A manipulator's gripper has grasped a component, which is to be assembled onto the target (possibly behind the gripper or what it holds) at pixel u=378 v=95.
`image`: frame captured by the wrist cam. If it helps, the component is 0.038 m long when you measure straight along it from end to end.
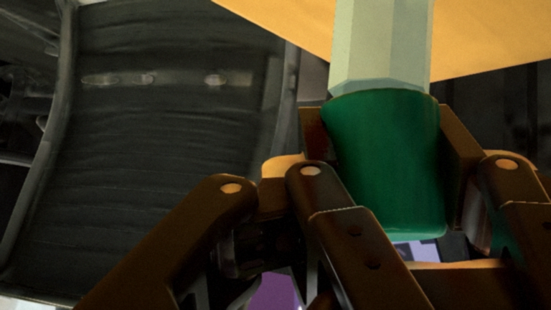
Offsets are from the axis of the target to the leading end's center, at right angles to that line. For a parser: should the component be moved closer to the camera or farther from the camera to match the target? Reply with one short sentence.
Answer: It should be moved closer to the camera.
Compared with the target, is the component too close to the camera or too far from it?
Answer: Too far
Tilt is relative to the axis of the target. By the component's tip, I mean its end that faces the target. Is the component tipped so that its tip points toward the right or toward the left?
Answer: Its tip points toward the left.
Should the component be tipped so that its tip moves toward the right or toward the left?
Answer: Its tip should move toward the right.
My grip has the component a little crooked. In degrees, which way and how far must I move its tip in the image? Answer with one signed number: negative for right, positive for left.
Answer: -6°
